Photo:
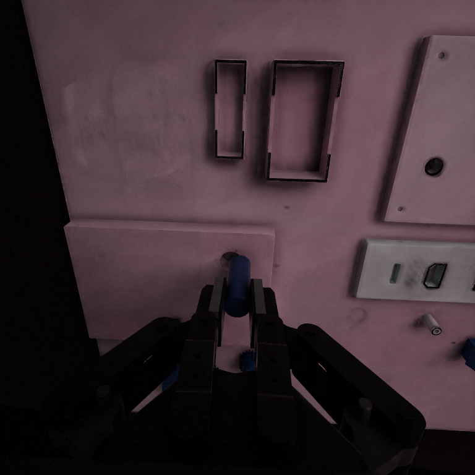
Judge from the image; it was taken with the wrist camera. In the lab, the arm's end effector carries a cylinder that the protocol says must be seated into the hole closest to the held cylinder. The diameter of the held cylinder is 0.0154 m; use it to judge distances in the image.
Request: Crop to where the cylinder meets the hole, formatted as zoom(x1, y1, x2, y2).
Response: zoom(200, 230, 300, 330)
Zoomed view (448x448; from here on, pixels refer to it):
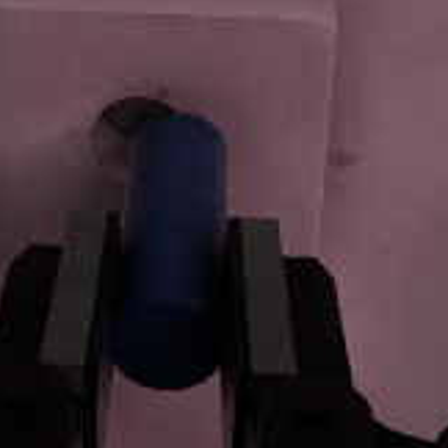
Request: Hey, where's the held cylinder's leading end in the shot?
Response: (179, 153)
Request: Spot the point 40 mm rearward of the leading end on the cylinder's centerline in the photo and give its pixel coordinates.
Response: (169, 305)
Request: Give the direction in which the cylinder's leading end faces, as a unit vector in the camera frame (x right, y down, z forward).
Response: [0.04, -0.43, 0.90]
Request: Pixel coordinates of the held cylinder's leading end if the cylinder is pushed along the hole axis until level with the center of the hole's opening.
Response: (180, 136)
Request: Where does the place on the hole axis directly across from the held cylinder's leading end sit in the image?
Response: (137, 158)
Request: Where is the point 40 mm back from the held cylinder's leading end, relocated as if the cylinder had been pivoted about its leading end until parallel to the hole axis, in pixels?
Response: (169, 306)
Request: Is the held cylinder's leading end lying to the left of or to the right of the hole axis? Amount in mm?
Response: Right, 6.6 mm
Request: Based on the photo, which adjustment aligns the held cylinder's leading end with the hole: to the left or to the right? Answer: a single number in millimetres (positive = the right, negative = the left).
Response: -6.6
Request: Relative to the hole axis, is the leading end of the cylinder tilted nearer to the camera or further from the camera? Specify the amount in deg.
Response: 0°
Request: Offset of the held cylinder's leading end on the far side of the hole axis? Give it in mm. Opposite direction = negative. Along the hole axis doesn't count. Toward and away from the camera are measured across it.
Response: -1.8
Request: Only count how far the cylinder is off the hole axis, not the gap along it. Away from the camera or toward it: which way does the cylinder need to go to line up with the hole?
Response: away
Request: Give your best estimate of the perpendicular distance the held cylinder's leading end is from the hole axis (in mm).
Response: 6.9 mm
